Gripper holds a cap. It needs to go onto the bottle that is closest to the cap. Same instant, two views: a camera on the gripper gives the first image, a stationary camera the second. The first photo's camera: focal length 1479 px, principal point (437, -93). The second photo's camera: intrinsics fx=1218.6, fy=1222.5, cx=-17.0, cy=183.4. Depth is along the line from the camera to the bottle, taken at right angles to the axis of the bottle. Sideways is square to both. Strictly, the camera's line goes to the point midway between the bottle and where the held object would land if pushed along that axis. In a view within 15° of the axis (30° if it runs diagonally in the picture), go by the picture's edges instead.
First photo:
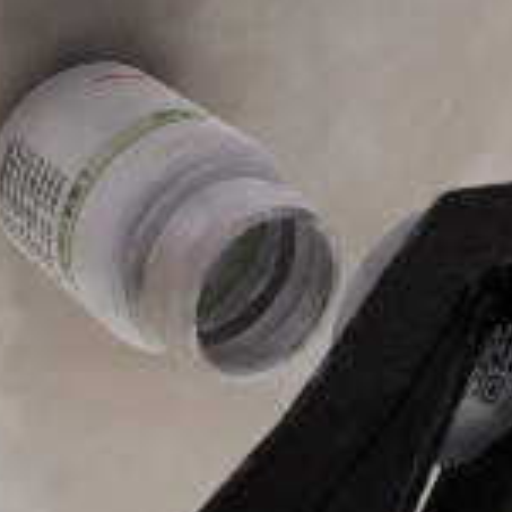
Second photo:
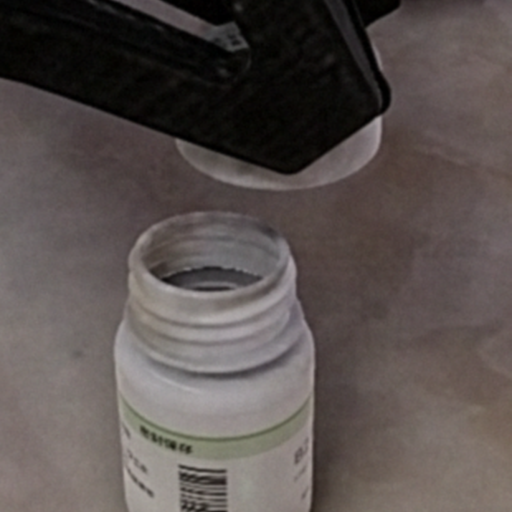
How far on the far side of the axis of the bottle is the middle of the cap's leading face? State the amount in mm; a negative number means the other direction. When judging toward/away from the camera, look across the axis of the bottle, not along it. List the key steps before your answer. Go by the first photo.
The first photo: leading end at (420, 309), bottle at (267, 297)
The second photo: leading end at (276, 135), bottle at (209, 251)
Let g be the gap along the axis, d the offset away from the first photo's camera, and s the offset downward in the first photo
s ≈ -8.6 mm
In the first photo it looks 14.7 mm out along the axis: 0.69 g + 0.72 d + 0.02 s = 14.7
In the second photo it looks 15.1 mm out along the axis: 0.84 g - 0.53 d - 0.13 s = 15.1
Solving: g = 18.5 mm, d = 2.9 mm
So: +2.9

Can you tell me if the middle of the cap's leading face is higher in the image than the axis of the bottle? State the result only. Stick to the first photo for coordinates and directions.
Yes
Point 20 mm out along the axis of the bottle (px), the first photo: (369, 373)
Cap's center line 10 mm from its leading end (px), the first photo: (482, 351)
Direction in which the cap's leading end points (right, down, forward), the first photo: [-0.67, -0.26, 0.70]
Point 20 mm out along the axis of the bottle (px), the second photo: (205, 125)
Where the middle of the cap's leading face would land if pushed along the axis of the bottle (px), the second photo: (275, 253)
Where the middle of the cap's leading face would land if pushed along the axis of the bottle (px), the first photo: (323, 245)

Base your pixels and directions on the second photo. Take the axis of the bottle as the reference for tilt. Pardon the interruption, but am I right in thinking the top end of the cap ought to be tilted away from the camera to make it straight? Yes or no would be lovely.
Yes
